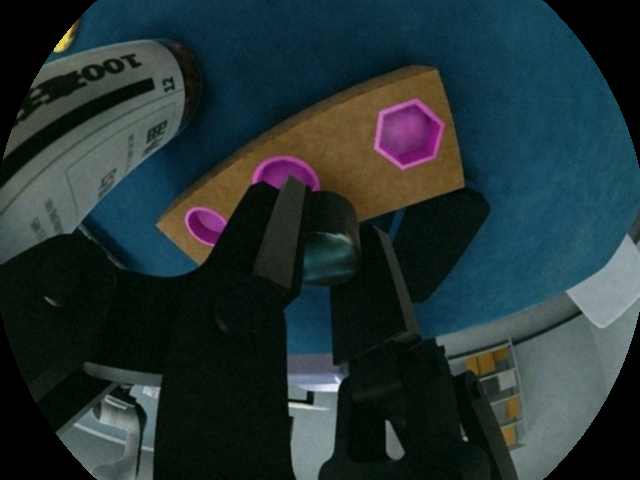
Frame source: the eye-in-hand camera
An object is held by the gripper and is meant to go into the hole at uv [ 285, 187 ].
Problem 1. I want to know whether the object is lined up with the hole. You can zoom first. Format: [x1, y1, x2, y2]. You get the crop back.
[190, 50, 450, 310]
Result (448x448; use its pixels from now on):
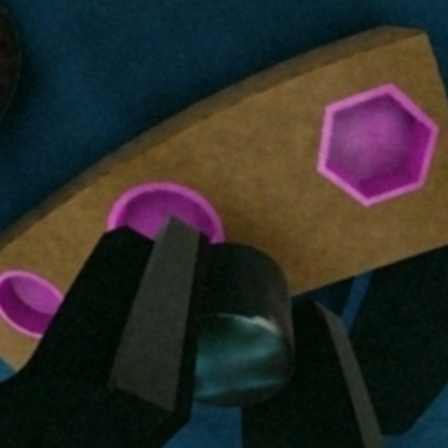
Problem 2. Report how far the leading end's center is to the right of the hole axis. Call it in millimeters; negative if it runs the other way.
16.5
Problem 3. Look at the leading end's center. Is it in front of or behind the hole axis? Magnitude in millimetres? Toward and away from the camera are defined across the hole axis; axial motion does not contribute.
in front, 12.9 mm
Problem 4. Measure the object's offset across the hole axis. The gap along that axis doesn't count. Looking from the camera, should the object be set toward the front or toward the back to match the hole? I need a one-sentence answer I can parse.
It should be set toward the back.
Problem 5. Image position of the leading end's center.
x=228, y=293
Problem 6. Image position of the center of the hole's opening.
x=164, y=236
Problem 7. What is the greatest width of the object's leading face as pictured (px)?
122 px
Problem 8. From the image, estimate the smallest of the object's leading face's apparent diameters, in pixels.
93 px
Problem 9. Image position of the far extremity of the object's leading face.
x=213, y=333
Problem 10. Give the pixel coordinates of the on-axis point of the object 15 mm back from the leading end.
x=222, y=354
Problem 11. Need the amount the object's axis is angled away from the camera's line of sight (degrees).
40 degrees
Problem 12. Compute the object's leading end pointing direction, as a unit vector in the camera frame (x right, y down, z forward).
[0.07, -0.70, 0.71]
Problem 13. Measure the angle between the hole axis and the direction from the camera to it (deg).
34 degrees
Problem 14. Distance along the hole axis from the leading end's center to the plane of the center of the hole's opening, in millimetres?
32.2 mm
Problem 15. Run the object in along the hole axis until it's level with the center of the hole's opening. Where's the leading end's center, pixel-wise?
x=237, y=210
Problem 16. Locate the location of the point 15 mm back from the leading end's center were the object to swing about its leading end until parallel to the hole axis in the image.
x=221, y=355
